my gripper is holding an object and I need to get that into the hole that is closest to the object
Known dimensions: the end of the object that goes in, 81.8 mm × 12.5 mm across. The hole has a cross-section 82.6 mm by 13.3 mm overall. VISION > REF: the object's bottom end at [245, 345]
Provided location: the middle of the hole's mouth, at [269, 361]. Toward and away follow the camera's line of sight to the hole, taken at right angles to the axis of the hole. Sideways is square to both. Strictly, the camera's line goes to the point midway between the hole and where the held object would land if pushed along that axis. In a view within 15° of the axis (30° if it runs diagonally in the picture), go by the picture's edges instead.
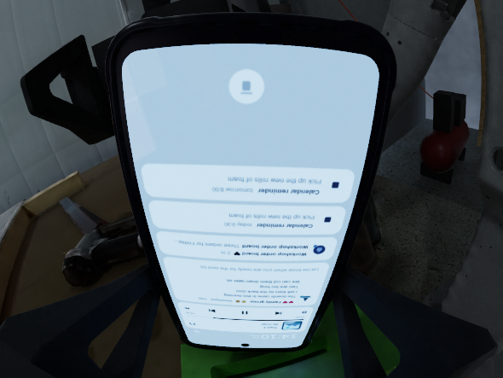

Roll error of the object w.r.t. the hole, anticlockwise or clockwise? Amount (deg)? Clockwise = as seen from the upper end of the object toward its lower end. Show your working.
Across its lower end, its midline runs from [194, 341] to [296, 345]
Matched to the hole, that would run from [194, 351] to [294, 336]
So it's rolled about 13° clockwise
=> clockwise, 13 degrees

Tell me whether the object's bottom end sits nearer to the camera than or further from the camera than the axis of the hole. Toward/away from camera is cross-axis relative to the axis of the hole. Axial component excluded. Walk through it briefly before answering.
Lower end at [245, 345], hole at [269, 361]
Gap along the axis ≈ 10.5 mm
Pushed straight in, it lands at [249, 350]
Its miss has a component of 19.9 px further from the camera
Scale that way ≈ 1.28 px/mm
Offset = 19.9 / 1.28 = 15.5 mm
=> further

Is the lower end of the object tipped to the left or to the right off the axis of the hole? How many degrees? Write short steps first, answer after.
Lower end at [245, 345]
50 mm back along its center line: [245, 309]
If it were straight, that would be at [220, 310]
The difference has a component of 21.7 px to the right
At about 1.94 px/mm, that's 21.7 / 1.94 = 11.2 mm
Its upper end leans asin(11.2 / 50) = 13° that way, so its lower end points to the left
=> left, 13 degrees

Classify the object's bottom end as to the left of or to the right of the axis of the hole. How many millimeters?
left, 7.1 mm

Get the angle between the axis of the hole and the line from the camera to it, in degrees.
21 degrees

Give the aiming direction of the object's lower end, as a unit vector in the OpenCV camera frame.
[-0.02, 0.89, 0.45]

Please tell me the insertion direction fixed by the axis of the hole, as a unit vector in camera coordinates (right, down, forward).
[0.24, 0.86, 0.44]

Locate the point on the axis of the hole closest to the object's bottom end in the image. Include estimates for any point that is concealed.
[266, 357]
